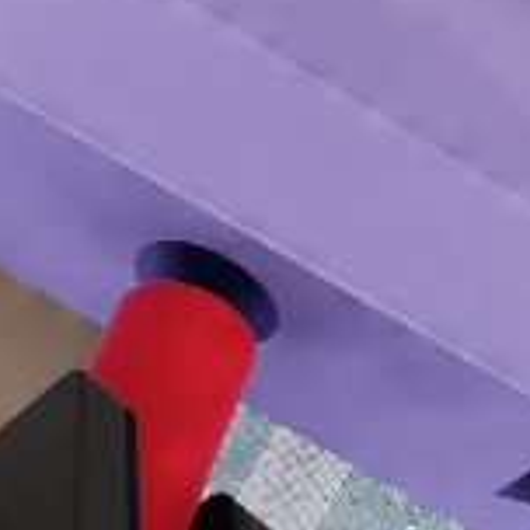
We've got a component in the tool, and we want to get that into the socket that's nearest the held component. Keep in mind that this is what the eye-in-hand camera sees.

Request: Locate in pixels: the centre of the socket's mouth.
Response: x=205, y=294

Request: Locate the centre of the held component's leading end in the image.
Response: x=189, y=326

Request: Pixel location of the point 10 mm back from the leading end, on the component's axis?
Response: x=155, y=402

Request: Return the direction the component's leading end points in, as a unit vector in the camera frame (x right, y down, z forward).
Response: [0.32, -0.78, 0.53]

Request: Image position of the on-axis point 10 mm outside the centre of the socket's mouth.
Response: x=165, y=369

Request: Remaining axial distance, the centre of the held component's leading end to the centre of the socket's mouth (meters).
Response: 0.0056 m

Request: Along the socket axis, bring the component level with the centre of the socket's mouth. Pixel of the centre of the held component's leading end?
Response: x=211, y=283

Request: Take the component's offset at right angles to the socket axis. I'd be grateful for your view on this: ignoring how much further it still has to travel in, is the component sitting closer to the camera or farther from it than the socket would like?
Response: closer

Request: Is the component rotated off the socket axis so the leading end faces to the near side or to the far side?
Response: far side

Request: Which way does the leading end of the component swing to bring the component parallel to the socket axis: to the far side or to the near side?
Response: near side

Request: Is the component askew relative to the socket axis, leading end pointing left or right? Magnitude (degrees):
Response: left, 3°

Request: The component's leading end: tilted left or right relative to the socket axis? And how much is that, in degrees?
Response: left, 3°

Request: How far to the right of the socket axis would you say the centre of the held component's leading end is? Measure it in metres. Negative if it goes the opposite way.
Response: 0.0000
